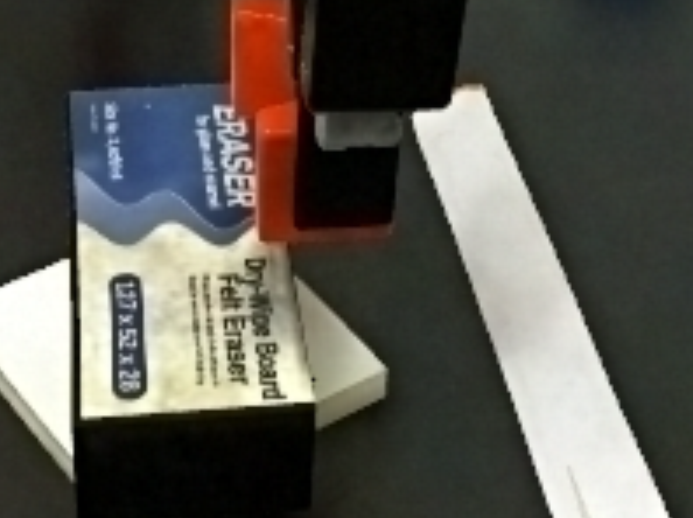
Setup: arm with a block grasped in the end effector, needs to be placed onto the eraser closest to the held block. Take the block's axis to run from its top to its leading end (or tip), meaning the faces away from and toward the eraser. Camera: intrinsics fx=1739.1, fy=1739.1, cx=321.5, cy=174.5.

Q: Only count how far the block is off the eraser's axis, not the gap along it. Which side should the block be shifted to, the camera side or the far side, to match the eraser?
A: The camera side, 2.1 mm.

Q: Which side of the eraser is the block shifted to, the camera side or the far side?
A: The far side, 2.1 mm.

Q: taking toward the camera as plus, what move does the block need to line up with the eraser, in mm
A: +2.1 mm

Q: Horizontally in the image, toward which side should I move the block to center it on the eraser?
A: The left.

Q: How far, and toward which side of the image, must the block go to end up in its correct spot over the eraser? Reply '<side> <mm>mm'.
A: left 30.0mm
